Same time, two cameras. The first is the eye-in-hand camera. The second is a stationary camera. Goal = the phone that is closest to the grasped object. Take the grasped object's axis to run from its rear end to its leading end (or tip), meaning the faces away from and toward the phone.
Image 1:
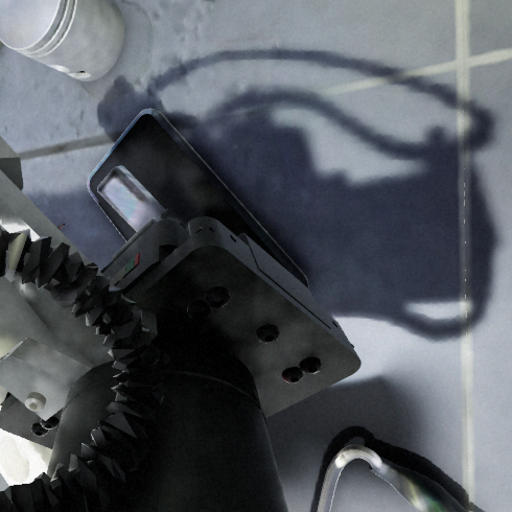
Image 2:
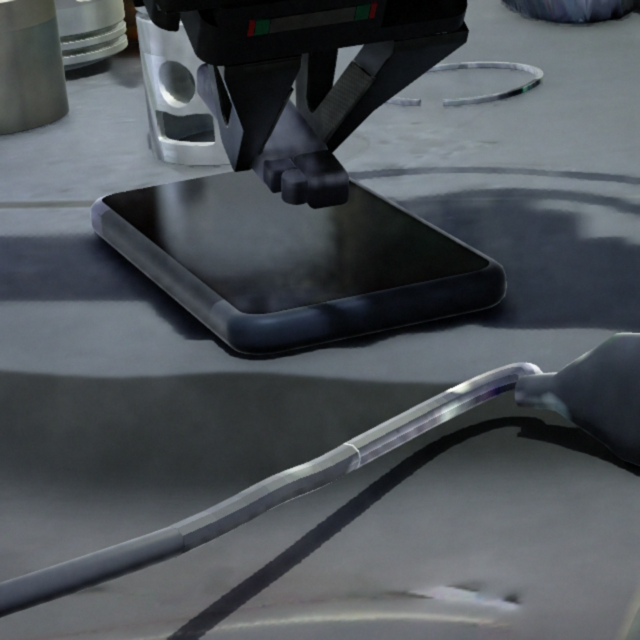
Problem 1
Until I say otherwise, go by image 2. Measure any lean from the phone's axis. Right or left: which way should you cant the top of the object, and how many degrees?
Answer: Left, 5.4 degrees

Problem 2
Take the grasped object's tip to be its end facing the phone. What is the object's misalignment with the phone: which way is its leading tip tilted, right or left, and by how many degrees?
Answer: Left, 5.4 degrees

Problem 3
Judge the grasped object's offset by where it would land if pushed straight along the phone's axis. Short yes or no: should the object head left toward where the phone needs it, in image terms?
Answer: No

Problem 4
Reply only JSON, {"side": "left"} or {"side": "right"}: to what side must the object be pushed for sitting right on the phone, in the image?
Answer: {"side": "right"}

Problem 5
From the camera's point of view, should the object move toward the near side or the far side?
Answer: Toward the near side.

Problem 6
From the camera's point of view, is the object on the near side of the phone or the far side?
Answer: The far side.

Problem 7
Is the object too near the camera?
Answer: No

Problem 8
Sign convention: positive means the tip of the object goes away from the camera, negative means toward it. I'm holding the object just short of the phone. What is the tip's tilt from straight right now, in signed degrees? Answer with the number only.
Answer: 14.1
